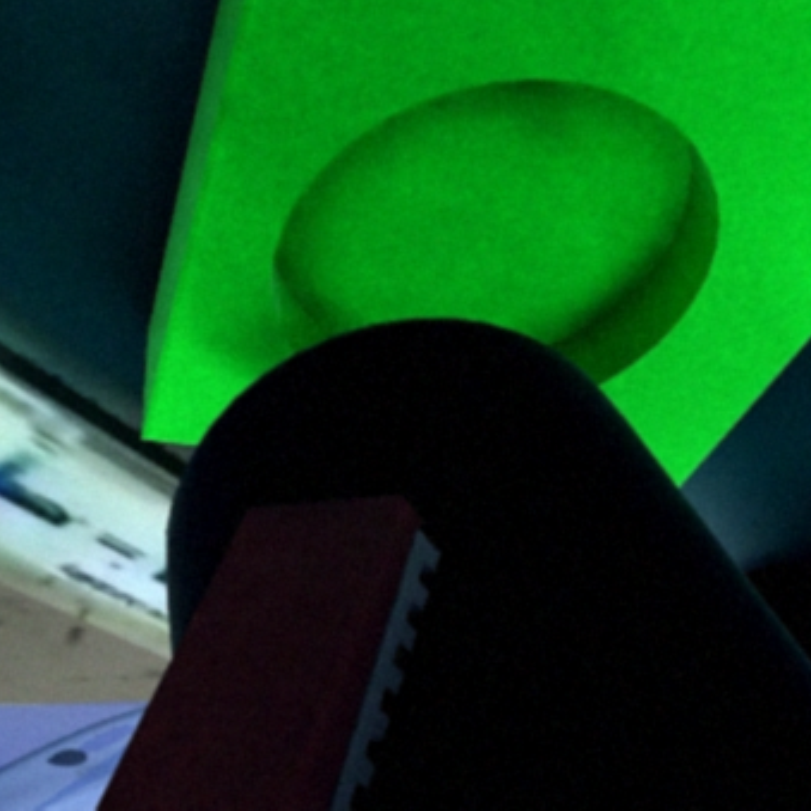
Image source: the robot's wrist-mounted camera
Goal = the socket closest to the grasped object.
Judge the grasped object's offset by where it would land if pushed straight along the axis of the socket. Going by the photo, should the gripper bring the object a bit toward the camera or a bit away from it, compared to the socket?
A bit toward the camera, 14 mm.
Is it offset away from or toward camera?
Away
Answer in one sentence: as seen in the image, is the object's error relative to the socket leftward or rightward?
Its error is leftward.
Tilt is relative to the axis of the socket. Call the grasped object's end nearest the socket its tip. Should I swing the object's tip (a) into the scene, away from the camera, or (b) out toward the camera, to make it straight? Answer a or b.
b
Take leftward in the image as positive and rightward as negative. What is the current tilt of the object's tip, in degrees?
10°
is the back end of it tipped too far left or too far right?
right
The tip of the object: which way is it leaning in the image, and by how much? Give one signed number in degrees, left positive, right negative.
10°
